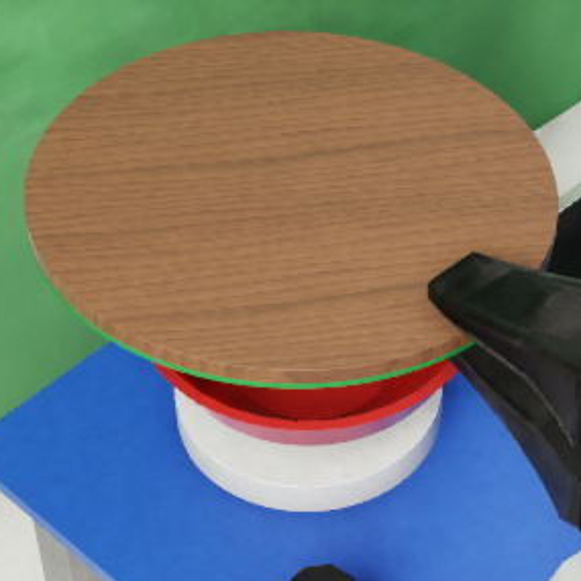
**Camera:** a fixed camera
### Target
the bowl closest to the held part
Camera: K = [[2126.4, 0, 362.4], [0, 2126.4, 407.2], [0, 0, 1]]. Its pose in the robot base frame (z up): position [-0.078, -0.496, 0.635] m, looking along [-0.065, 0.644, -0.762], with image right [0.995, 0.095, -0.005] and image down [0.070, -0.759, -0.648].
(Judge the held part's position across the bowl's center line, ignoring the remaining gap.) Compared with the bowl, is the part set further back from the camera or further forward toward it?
Further back
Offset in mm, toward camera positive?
-14.4 mm
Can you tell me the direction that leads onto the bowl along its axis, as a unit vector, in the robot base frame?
[0.00, 0.00, -1.00]
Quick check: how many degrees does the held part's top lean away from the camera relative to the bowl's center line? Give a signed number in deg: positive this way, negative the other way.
+5
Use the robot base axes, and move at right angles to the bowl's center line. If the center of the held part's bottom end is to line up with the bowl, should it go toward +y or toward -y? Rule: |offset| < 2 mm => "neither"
-y
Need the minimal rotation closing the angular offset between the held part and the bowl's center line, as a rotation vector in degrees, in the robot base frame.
[5, -2, 0]
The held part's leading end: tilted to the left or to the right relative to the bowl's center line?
Left
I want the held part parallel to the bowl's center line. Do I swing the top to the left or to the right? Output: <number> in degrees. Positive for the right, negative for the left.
-3
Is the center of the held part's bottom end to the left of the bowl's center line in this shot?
Yes
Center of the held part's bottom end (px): (292, 204)
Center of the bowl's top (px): (310, 294)
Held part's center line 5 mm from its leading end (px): (292, 190)
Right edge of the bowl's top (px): (487, 288)
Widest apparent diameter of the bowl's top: 352 px
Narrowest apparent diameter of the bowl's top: 256 px
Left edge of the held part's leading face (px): (25, 203)
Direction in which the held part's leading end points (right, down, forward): [-0.04, 0.71, 0.71]
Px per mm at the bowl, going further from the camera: 2.4
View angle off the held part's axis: 51°
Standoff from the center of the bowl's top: 23.9 mm
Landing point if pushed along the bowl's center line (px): (294, 260)
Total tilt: 5°
